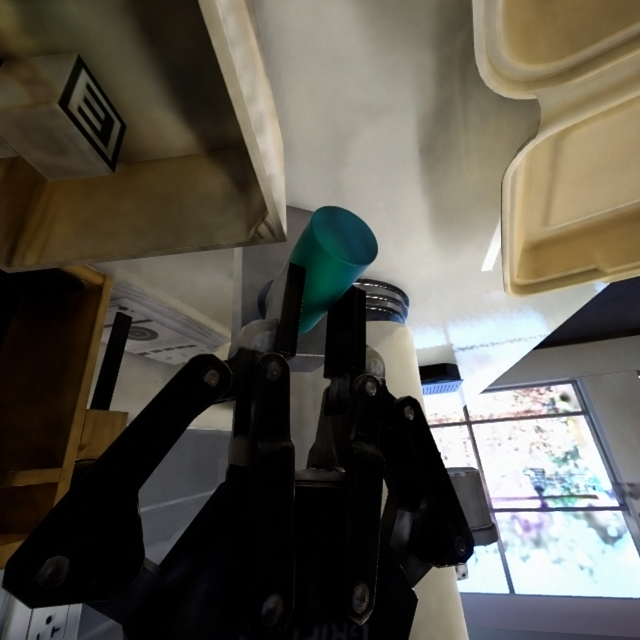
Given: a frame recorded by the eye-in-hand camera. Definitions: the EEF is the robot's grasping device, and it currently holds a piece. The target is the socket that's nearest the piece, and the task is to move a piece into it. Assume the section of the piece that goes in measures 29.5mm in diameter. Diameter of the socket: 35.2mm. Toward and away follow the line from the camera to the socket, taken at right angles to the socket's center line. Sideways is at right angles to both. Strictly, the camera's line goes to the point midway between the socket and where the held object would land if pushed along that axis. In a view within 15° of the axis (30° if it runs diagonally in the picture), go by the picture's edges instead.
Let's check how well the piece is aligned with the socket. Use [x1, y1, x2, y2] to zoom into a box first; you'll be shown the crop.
[200, 210, 390, 400]
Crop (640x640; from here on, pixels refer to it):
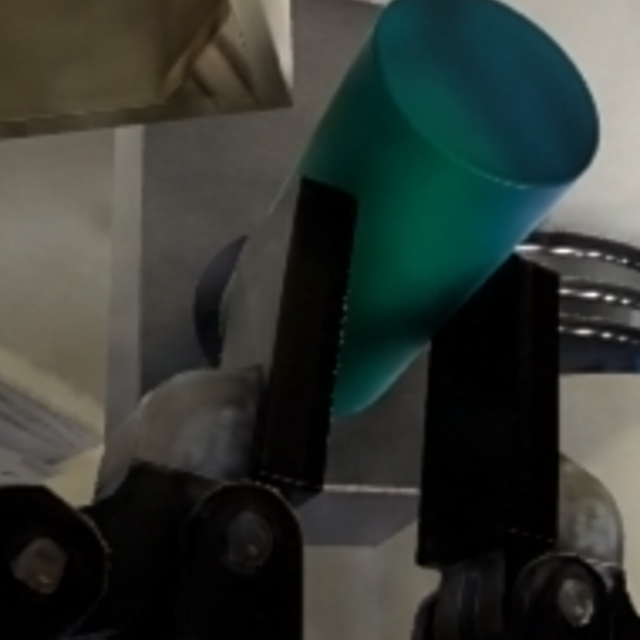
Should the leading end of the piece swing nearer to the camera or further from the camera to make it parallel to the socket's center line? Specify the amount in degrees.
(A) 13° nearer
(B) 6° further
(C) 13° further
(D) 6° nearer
B
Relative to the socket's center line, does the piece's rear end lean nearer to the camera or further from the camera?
further
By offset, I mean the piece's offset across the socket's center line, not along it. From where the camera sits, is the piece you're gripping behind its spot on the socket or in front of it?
In front
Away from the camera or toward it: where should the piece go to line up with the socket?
Away from it
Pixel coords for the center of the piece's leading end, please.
(309, 334)
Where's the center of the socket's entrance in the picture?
(299, 321)
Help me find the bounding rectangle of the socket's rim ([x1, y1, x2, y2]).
[193, 229, 397, 420]
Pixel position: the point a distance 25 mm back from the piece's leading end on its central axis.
(372, 245)
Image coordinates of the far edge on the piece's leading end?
(350, 276)
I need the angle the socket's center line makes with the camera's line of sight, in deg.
31
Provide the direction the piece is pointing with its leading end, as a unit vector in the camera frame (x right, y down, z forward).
[-0.42, 0.46, 0.78]
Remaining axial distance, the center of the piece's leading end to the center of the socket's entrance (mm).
7.6 mm
